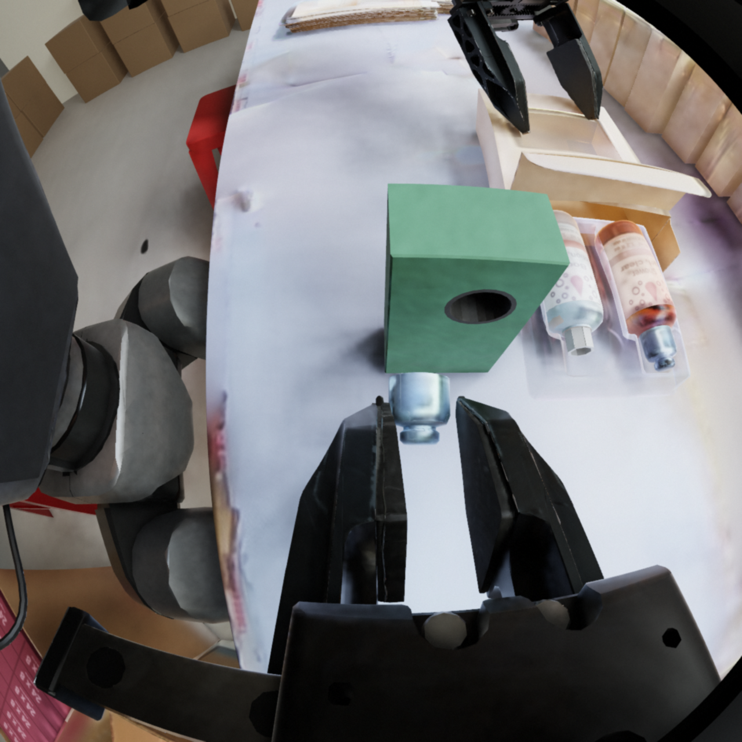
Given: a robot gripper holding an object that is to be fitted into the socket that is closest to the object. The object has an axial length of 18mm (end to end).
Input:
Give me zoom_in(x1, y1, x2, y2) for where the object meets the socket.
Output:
zoom_in(260, 250, 600, 590)
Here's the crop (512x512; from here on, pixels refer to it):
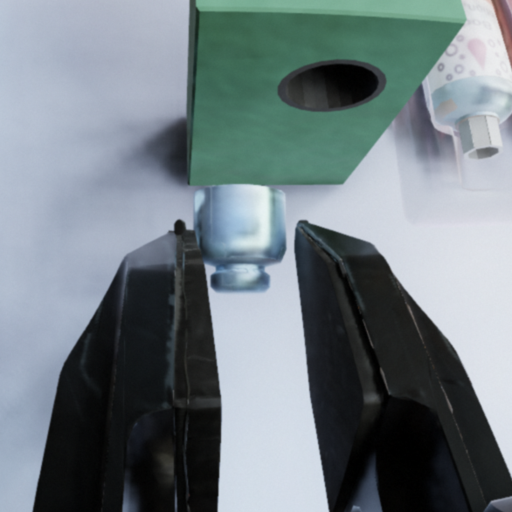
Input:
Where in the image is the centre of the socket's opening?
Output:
(332, 87)
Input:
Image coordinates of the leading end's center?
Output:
(239, 194)
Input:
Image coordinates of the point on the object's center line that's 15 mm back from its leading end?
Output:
(240, 274)
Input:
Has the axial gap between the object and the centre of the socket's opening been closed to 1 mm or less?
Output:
No
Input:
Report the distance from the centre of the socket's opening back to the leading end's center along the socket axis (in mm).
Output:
20.8 mm
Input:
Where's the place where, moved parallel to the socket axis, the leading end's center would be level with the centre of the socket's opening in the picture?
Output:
(234, 96)
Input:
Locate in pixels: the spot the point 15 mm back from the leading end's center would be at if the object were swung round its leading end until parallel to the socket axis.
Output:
(242, 273)
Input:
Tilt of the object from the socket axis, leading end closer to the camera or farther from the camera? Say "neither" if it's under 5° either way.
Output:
neither
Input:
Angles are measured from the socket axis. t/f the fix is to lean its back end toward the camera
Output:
true
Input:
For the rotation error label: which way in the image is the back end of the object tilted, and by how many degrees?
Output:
Left, 2°
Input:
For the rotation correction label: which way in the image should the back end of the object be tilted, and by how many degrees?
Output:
Right, 2°
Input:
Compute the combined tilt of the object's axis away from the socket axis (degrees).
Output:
4°
